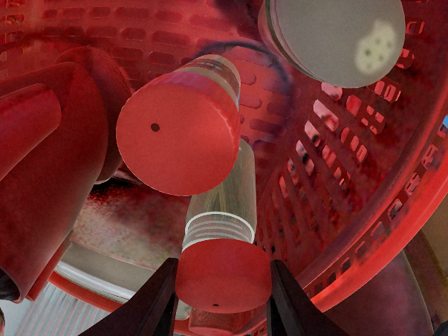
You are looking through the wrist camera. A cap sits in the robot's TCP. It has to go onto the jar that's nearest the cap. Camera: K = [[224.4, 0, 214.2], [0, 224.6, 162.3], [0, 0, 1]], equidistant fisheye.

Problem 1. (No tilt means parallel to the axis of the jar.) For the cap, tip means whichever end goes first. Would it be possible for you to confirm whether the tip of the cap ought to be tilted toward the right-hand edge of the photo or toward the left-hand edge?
It ought to be tilted toward the right-hand edge.
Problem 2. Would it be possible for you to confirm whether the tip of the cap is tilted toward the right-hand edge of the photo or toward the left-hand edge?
It is tilted toward the left-hand edge.
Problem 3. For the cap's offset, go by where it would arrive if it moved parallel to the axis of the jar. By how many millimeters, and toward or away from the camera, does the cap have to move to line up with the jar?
2.2 mm away from the camera.
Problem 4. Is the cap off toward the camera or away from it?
toward
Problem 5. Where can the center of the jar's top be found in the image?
[215, 260]
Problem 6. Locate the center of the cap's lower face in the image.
[224, 266]
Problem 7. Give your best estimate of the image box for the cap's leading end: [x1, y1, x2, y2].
[178, 238, 270, 286]
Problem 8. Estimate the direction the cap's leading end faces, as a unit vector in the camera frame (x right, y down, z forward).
[0.06, -0.52, 0.85]
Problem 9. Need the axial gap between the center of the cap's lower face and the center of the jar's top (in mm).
3.9 mm
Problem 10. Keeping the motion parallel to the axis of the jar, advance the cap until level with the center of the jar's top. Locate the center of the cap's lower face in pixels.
[225, 259]
